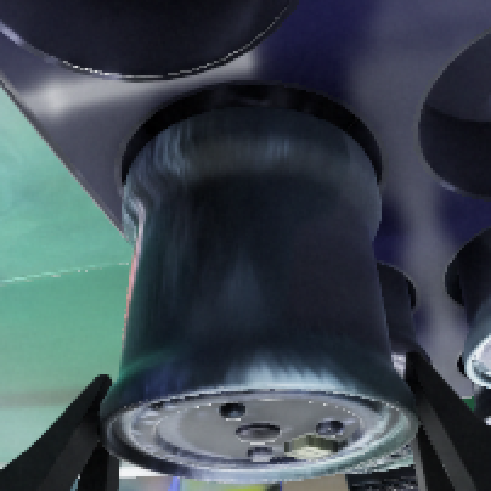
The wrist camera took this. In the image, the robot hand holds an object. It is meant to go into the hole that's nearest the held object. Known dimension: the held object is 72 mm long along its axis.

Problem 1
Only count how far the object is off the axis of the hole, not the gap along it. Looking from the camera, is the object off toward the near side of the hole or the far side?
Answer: Far side
